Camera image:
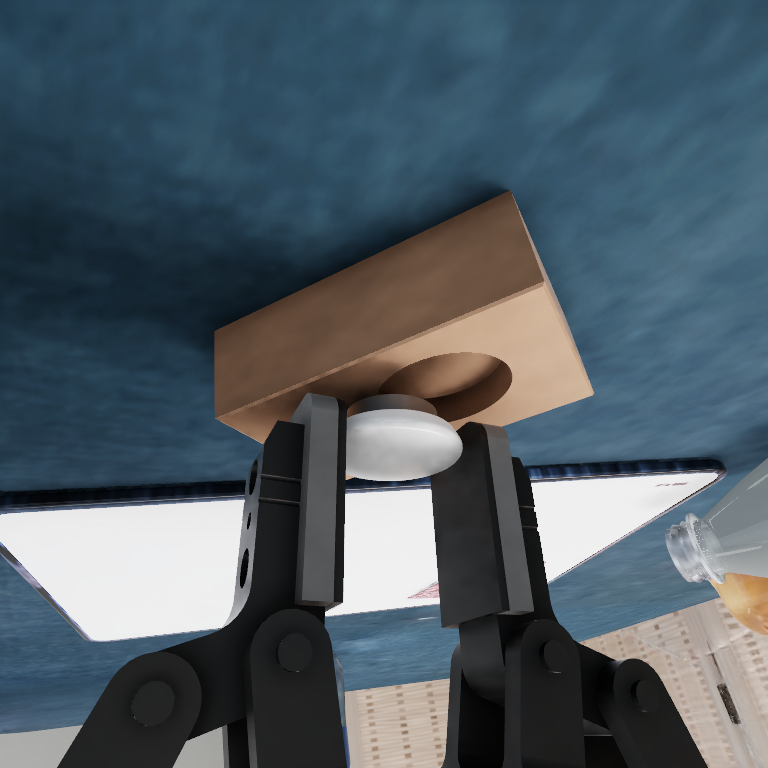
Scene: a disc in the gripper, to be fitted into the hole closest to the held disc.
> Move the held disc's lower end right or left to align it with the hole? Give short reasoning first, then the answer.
Leading end at (391, 416), hole at (444, 392)
Gap along the axis ≈ 4.1 mm
Pushed straight in, it lands at (388, 399)
Its miss has a component of 55.9 px left
Scale that way ≈ 4.67 px/mm
Offset = 55.9 / 4.67 = 12.0 mm
=> Right
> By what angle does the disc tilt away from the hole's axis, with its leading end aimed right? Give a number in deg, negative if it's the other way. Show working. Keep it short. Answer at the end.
Leading end at (391, 416)
10 mm back along its center line: (392, 460)
If it were straight, that would be at (398, 459)
The difference has a component of 6.5 px left
At about 4.94 px/mm, that's 6.5 / 4.94 = 1.3 mm
Its tail end leans asin(1.3 / 10) = 7° that way, so its leading end points right
=> 7
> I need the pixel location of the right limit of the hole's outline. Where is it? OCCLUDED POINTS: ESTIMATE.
(512, 378)
